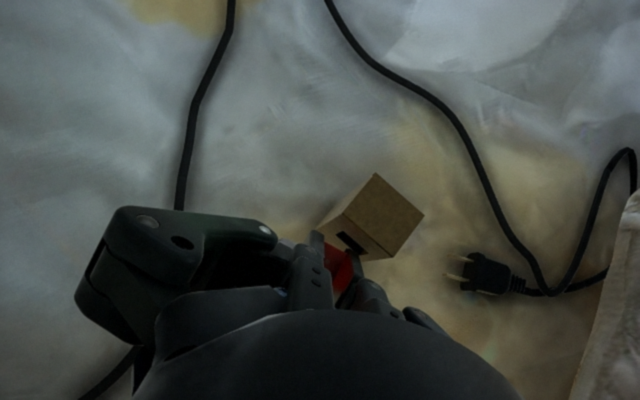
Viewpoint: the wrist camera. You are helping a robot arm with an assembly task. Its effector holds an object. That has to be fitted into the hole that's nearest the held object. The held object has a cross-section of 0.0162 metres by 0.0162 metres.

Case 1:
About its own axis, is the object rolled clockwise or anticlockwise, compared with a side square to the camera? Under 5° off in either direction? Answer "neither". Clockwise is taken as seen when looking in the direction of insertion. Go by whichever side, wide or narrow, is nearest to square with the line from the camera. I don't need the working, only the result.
clockwise

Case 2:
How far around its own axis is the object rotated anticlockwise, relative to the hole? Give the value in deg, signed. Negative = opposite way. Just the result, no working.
0.5

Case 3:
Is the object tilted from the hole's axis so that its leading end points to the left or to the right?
left

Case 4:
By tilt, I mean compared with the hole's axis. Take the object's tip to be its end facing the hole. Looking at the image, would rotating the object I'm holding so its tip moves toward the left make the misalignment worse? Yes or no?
Yes

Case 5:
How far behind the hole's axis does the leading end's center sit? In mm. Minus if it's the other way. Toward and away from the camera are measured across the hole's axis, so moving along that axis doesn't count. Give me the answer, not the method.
-6.1

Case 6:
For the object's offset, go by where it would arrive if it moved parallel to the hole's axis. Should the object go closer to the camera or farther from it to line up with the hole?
Farther

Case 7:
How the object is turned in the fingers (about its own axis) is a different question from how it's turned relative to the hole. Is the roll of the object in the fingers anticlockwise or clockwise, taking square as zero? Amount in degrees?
anticlockwise, 0.8°
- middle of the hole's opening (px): [351, 243]
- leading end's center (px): [330, 248]
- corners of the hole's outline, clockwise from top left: [334, 234], [343, 230], [369, 253], [359, 255]
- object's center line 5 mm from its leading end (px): [326, 257]
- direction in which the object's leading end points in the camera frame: [0.45, -0.84, 0.30]
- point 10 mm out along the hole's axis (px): [339, 258]
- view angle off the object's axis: 78.3°
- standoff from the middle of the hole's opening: 9.8 mm
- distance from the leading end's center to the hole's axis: 8.9 mm
